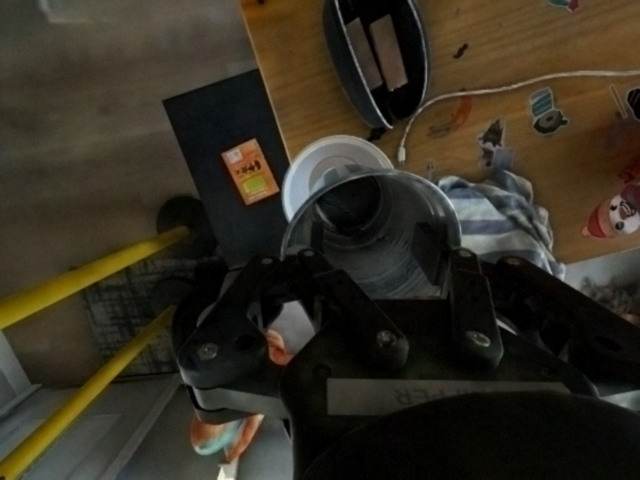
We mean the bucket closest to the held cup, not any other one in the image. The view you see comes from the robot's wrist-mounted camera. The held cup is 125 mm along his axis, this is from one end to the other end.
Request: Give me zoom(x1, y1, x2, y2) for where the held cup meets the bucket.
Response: zoom(220, 80, 470, 330)
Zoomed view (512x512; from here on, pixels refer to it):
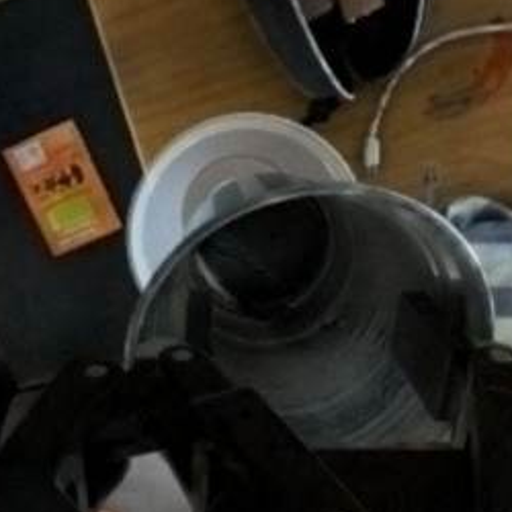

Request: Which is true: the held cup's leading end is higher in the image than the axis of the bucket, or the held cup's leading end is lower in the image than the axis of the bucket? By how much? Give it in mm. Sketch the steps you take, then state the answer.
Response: Leading end at [258, 241], bucket at [245, 241]
Gap along the axis ≈ 4.6 mm
Pushed straight in, it lands at [257, 240]
Its miss has a component of 1.6 px up in the image
Scale that way ≈ 2.09 px/mm
Offset = 1.6 / 2.09 = 0.8 mm
So: Higher, 0.8 mm

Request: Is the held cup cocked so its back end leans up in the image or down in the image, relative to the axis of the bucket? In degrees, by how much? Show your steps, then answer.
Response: Leading end at [258, 241]
50 mm back along its center line: [270, 277]
If it were straight, that would be at [265, 259]
The difference has a component of 18.9 px down in the image
At about 2.56 px/mm, that's 18.9 / 2.56 = 7.4 mm
Its back end leans asin(7.4 / 50) = 9° that way, so its leading end points up in the image
So: Down, 9 degrees

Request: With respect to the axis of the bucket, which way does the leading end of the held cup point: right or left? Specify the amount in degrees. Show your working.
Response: Leading end at [258, 241]
50 mm back along its center line: [270, 277]
If it were straight, that would be at [265, 259]
The difference has a component of 5.9 px right
At about 2.6 px/mm, that's 5.9 / 2.6 = 2.3 mm
Its back end leans asin(2.3 / 50) = 3° that way, so its leading end points left
So: Left, 3 degrees

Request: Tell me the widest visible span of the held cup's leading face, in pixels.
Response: 137 px

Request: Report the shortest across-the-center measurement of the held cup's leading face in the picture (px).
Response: 128 px

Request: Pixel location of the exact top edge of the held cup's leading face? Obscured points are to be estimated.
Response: [261, 172]

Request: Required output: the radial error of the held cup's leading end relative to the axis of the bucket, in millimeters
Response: 6.0 mm
